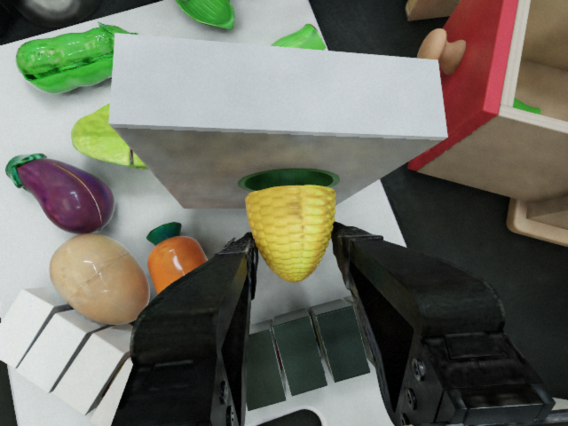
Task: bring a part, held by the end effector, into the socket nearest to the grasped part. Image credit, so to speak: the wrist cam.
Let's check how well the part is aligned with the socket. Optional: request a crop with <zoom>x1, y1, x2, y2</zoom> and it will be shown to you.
<zoom>170, 140, 370, 340</zoom>
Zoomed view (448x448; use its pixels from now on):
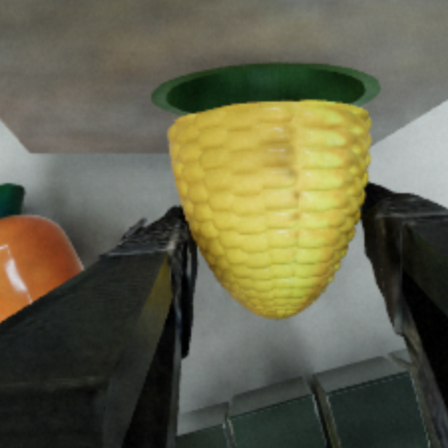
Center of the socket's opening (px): (265, 97)
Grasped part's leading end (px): (268, 125)
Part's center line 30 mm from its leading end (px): (276, 275)
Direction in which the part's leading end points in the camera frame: [-0.05, -0.98, 0.17]
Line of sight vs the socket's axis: 75°
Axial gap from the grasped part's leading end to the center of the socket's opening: 7 mm
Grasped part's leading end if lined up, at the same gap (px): (266, 130)
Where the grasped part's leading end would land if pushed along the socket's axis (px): (267, 90)
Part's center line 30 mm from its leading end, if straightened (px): (274, 275)
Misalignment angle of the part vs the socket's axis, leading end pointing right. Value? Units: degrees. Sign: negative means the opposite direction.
-1
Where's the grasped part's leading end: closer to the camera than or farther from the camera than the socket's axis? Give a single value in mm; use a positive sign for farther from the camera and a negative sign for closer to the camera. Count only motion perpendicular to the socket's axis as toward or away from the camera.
-5
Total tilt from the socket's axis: 1°
